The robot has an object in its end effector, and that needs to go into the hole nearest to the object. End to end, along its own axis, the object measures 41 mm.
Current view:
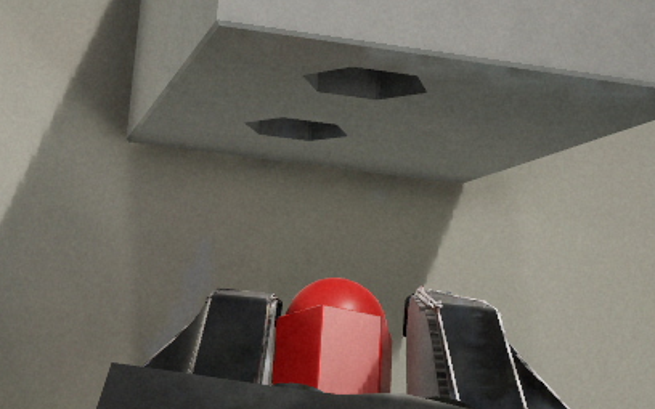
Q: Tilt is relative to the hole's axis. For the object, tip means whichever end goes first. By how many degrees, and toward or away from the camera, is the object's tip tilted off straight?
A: 20.1 degrees, away from the camera.
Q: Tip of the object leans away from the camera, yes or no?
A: Yes
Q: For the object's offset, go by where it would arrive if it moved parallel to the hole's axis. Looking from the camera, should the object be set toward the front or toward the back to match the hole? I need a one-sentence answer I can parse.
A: It should be set toward the back.
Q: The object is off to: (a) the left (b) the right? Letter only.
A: a
